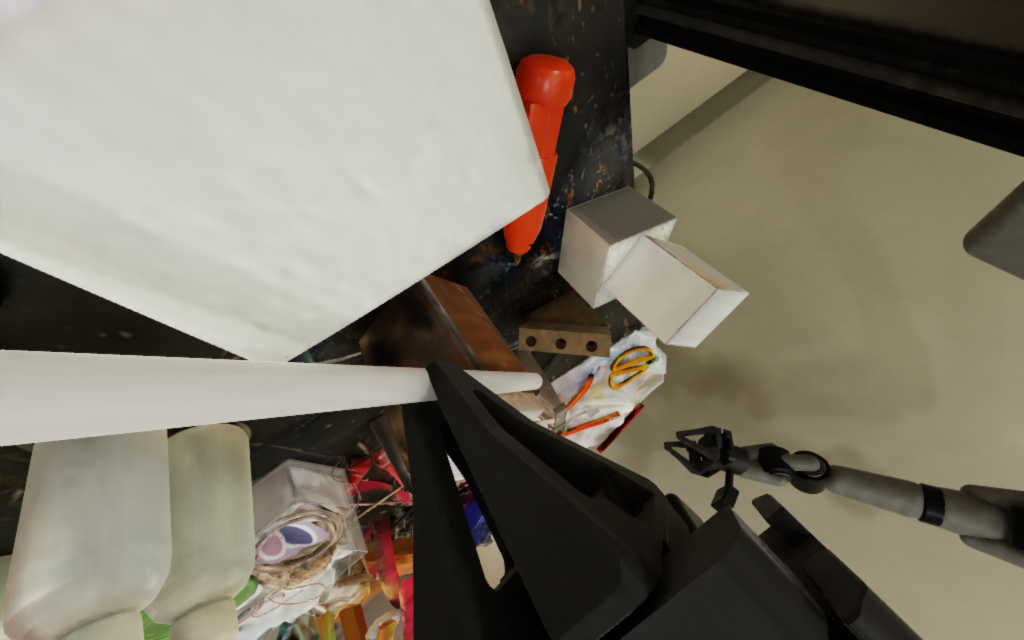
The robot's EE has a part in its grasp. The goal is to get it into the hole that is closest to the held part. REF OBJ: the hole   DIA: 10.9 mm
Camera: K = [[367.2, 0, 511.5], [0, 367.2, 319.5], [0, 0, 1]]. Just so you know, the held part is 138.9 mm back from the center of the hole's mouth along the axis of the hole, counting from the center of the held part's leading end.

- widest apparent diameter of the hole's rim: 11 px
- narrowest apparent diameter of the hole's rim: 11 px
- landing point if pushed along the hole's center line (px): x=555, y=344

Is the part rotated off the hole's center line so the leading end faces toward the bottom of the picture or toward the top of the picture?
down
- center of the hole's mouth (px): x=560, y=343
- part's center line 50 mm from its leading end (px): x=506, y=382
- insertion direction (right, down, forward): [0.21, -0.10, 0.97]
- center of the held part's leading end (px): x=534, y=381
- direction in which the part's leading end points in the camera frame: [0.34, 0.15, 0.93]
